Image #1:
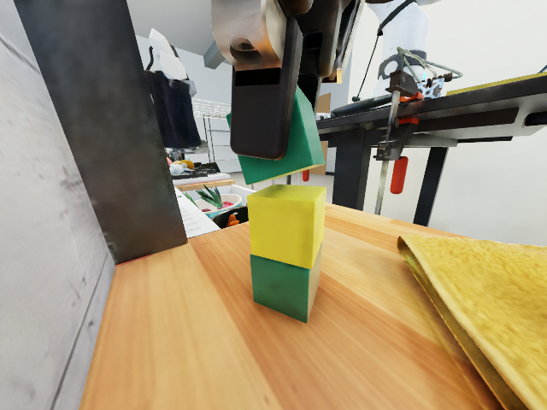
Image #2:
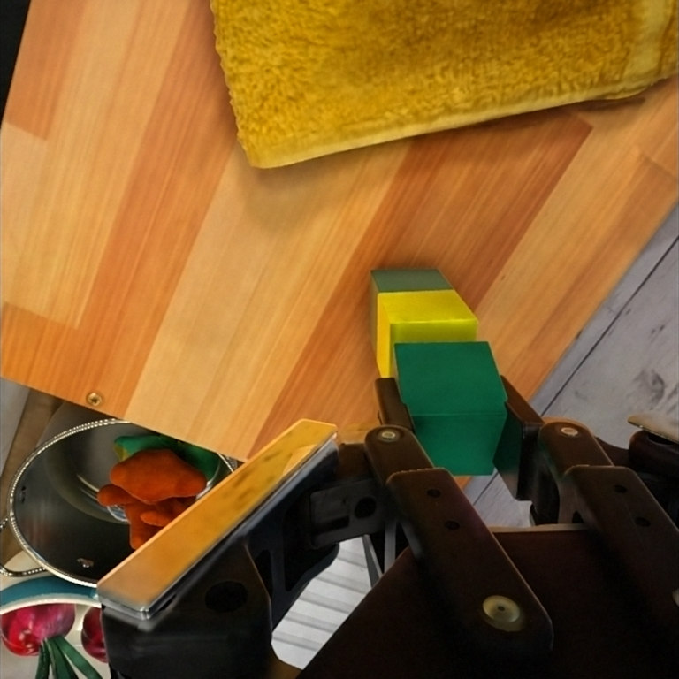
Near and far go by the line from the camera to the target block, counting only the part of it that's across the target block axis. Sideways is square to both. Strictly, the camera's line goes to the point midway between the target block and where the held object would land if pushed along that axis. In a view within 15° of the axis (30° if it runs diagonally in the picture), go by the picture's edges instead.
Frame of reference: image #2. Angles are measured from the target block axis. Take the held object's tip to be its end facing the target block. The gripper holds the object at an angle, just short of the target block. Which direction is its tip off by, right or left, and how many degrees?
Right, 10 degrees
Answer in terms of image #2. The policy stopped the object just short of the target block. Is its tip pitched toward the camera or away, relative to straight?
Its tip is pitched toward the camera.
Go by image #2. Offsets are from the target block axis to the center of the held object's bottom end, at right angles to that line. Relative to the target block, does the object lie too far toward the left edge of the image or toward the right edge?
It lies too far toward the left edge.
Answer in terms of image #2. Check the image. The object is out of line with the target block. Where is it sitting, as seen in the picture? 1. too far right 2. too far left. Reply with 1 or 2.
2
